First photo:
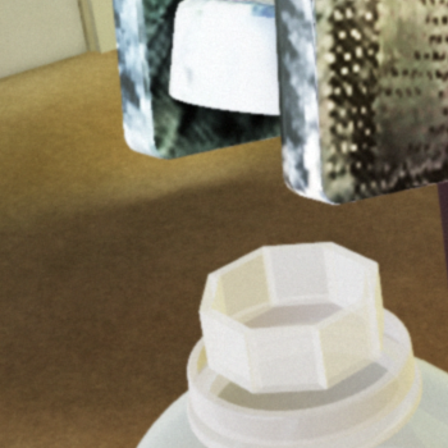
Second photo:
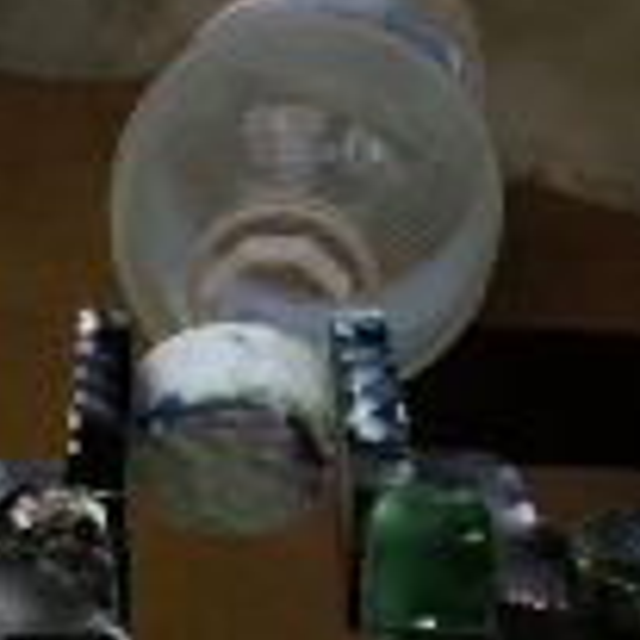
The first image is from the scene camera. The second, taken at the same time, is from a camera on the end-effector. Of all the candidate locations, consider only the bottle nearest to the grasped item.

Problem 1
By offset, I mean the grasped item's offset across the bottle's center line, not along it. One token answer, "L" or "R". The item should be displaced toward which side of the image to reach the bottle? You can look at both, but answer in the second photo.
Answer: R
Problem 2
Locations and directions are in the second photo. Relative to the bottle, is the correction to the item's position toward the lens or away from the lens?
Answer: Toward the lens
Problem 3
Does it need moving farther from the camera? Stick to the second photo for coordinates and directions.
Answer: No.
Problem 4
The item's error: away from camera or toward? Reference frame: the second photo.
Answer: Away from the camera.
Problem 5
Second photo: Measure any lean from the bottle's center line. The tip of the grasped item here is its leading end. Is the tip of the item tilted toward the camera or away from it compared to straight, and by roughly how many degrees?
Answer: Toward the camera, 17°
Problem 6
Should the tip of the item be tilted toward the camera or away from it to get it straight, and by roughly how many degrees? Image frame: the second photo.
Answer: Away from the camera, 17°
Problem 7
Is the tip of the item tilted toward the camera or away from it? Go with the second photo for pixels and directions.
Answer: toward
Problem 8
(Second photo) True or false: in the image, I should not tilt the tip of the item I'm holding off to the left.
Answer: True
